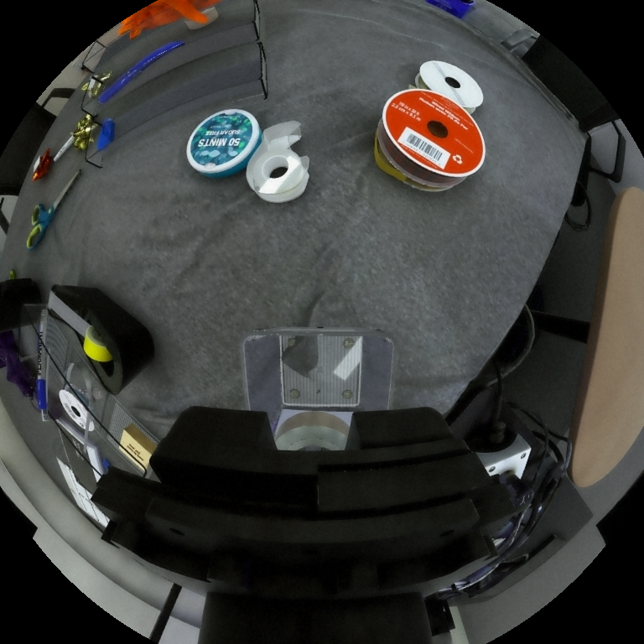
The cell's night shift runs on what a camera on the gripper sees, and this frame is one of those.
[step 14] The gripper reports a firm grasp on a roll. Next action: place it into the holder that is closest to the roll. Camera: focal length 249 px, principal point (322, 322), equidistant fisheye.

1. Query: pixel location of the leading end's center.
(314, 444)
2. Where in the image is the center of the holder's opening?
(317, 406)
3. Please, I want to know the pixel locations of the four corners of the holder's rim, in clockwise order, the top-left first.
(242, 334), (394, 335), (381, 459), (255, 456)
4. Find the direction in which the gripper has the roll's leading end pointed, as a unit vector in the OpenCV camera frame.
[0.00, -0.14, 0.99]
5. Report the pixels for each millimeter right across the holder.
1.5
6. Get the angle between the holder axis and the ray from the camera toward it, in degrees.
28.3
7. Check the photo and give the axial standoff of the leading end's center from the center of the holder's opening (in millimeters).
9.8
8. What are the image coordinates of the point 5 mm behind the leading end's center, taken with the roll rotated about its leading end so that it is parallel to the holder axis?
(314, 449)
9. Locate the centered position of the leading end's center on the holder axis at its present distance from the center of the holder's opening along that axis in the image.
(317, 413)
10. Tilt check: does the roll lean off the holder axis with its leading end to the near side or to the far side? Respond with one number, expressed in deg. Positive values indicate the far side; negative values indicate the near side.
0.9
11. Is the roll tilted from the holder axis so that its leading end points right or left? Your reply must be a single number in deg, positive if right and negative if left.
-1.1
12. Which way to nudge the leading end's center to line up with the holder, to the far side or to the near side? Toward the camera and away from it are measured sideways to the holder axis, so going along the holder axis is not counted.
near side
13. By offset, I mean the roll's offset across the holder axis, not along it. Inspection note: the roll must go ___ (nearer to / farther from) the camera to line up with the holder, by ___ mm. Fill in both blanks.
Nearer to, 25.0 mm
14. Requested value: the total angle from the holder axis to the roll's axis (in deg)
1.4
